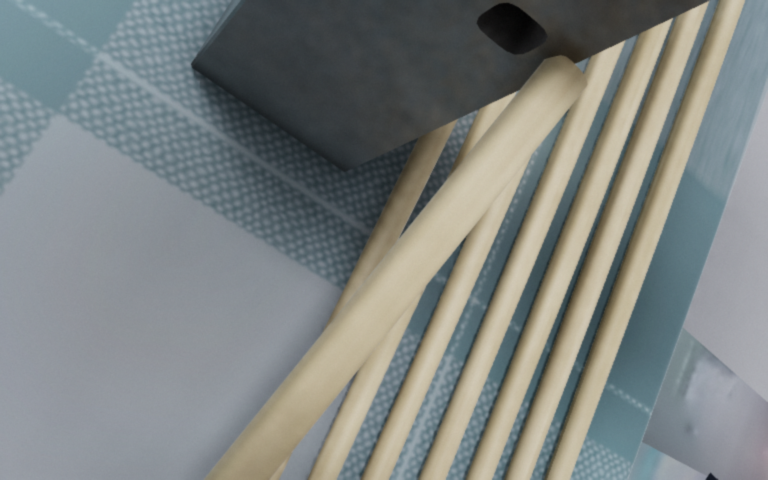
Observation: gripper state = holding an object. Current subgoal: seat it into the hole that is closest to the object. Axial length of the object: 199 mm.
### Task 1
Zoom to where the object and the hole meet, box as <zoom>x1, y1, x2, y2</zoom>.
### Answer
<zoom>310, 0, 720, 410</zoom>
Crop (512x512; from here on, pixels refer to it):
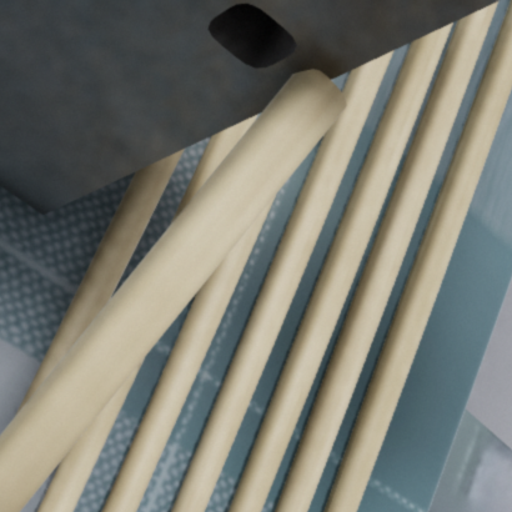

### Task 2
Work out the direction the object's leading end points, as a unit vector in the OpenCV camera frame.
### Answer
[0.63, -0.77, 0.12]

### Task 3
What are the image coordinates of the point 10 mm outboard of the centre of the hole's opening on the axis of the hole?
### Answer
(215, 114)

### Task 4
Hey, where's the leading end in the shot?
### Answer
(322, 87)

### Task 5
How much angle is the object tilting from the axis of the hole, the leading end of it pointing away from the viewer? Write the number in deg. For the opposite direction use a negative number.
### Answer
-12

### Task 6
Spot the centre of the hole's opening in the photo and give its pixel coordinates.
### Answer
(251, 37)

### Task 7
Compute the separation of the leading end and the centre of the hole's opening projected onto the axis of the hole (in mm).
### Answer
1.0 mm

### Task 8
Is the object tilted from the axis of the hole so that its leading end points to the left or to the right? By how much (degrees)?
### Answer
Right, 14 degrees

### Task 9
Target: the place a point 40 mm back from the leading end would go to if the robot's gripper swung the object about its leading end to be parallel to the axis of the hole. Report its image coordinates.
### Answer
(171, 440)

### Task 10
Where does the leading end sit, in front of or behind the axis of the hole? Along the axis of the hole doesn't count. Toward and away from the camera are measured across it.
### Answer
Behind

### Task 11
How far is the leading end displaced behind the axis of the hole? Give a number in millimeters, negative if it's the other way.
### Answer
1.7

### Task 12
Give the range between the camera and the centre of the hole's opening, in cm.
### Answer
10.3 cm

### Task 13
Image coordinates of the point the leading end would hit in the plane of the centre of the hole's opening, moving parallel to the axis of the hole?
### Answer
(325, 79)

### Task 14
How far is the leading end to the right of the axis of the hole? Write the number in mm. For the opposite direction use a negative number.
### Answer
8.5

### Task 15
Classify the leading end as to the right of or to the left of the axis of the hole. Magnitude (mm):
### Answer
Right, 8.5 mm
